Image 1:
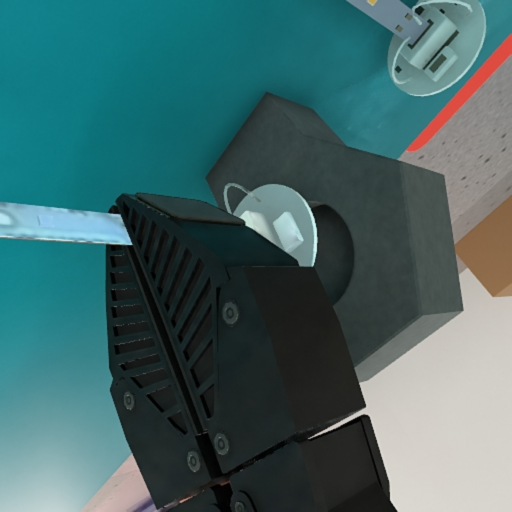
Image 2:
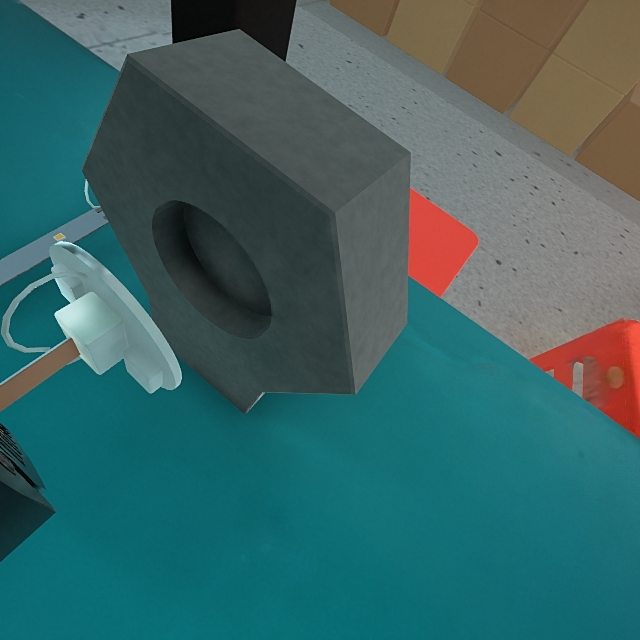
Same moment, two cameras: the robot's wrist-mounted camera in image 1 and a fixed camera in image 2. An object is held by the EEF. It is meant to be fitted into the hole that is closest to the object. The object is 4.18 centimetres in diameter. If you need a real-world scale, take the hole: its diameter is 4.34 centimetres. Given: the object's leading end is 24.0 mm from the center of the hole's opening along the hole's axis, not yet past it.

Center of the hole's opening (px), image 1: (306, 257)
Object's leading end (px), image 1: (269, 245)
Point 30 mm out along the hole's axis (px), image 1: (250, 255)
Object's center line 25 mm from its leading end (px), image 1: (214, 237)
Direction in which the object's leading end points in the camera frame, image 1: [0.70, 0.08, 0.71]
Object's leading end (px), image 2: (121, 318)
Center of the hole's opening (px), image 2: (209, 276)
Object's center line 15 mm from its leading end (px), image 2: (61, 358)
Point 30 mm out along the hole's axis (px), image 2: (114, 345)
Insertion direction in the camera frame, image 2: [0.56, -0.59, 0.58]
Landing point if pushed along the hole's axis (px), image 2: (196, 267)
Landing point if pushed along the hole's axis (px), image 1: (313, 248)

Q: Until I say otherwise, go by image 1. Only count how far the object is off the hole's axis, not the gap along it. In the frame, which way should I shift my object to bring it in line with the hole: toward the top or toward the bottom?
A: bottom

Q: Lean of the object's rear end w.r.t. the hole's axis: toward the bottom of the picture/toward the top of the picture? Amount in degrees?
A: 3° up

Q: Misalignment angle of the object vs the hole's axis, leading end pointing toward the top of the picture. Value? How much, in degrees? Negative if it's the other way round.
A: -3

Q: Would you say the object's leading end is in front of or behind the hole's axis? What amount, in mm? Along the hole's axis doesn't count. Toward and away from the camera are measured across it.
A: 3 mm in front

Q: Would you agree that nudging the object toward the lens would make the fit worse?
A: Yes

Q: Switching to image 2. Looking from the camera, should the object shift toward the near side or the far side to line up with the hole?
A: Near side

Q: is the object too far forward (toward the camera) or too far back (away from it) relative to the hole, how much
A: too far back, 3 mm

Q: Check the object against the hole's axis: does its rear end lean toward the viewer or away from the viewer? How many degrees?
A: 3° away

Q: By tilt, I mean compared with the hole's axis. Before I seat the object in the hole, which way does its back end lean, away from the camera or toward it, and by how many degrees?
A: Away from the camera, by 3 degrees.
